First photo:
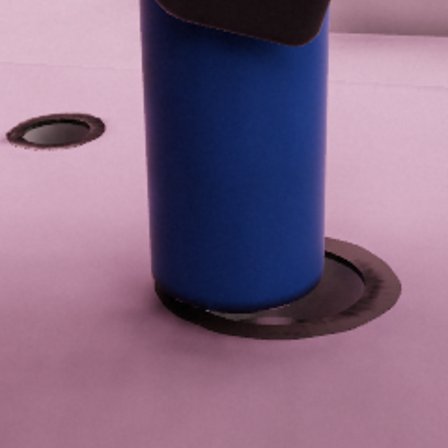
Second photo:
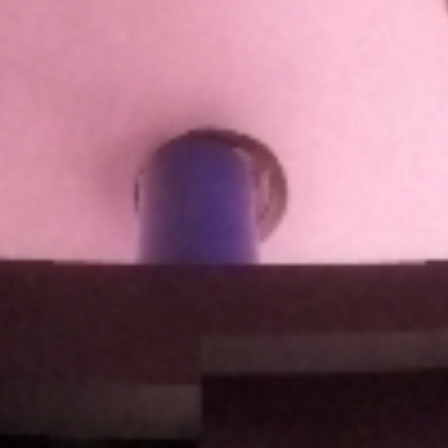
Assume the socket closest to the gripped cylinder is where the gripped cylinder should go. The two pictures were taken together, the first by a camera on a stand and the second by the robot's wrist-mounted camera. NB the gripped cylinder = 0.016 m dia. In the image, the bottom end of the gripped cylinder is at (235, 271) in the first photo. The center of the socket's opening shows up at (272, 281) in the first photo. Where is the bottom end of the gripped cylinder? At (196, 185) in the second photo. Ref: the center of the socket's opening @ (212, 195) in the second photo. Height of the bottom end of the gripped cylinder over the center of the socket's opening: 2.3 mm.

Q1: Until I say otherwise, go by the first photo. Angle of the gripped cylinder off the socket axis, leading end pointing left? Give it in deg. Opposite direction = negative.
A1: +0.9
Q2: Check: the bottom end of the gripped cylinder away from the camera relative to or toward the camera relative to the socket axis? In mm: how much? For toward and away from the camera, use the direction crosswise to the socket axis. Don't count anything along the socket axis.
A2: toward, 2.1 mm
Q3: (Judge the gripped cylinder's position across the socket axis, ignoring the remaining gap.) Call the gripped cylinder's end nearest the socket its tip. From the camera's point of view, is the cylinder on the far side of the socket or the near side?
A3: The near side
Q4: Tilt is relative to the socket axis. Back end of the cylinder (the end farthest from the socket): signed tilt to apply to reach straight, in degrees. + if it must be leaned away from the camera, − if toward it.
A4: 4.1°
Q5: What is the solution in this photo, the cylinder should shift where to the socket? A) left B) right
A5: B
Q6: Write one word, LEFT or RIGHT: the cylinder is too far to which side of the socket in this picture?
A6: LEFT
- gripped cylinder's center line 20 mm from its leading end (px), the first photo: (233, 85)
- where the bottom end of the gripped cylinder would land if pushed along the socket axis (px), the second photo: (195, 177)
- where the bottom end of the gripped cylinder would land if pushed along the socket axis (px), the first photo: (236, 292)
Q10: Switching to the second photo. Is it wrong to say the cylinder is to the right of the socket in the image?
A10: Yes
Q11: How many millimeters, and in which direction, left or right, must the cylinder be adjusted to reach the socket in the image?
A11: 1.9 mm, right
